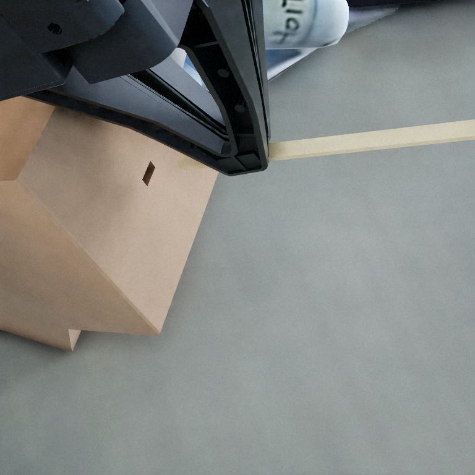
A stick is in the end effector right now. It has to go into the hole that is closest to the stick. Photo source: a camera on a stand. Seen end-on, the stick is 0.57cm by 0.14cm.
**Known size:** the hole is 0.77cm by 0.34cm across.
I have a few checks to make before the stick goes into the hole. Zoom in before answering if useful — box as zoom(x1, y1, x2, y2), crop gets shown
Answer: zoom(110, 110, 210, 210)
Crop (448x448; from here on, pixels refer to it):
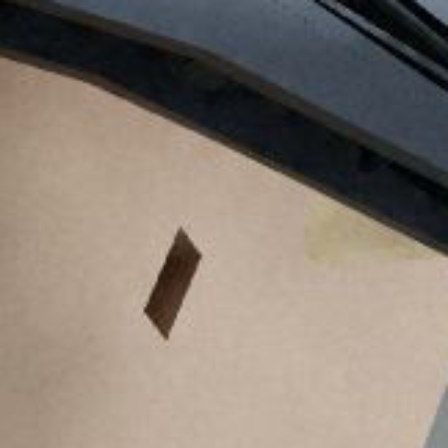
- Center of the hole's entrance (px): (173, 283)
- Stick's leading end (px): (307, 233)
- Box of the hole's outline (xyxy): [143, 225, 202, 341]
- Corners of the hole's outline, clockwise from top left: (180, 225), (202, 256), (166, 341), (143, 310)
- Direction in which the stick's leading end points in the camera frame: [-0.91, 0.06, 0.41]
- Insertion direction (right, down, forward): [-0.89, 0.00, 0.46]

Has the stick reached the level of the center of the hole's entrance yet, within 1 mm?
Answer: No
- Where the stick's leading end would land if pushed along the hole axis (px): (172, 240)

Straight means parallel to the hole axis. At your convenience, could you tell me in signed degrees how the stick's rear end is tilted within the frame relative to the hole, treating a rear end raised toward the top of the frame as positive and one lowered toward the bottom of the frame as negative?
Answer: +3°

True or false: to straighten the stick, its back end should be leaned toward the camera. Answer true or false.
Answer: true

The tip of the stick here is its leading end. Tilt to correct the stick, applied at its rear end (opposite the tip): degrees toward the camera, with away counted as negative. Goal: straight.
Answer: 4°
